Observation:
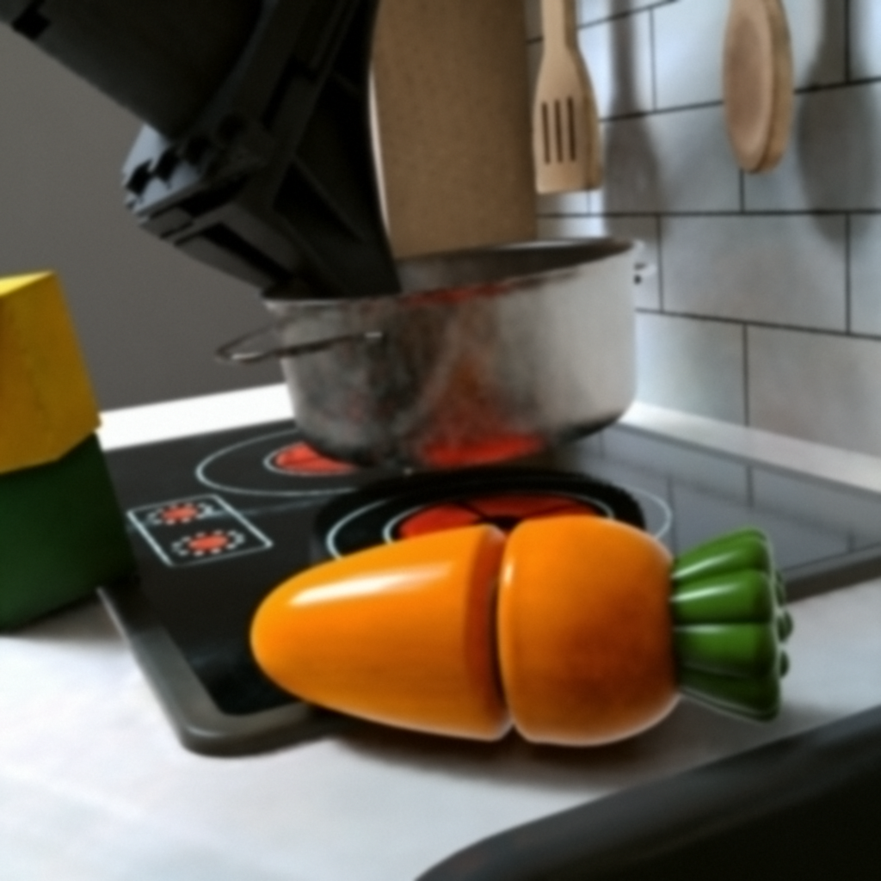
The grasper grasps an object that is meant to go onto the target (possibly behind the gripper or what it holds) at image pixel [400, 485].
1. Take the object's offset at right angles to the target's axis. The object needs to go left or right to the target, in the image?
Left
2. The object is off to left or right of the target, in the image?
Right
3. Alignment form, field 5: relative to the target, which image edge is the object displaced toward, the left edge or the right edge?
Right edge
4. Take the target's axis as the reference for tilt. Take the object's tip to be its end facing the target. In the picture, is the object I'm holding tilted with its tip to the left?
No
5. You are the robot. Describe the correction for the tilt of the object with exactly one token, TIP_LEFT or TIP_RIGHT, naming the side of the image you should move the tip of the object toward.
TIP_LEFT
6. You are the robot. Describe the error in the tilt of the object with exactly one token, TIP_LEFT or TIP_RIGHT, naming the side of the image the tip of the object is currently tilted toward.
TIP_RIGHT
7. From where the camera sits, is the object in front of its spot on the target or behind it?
behind
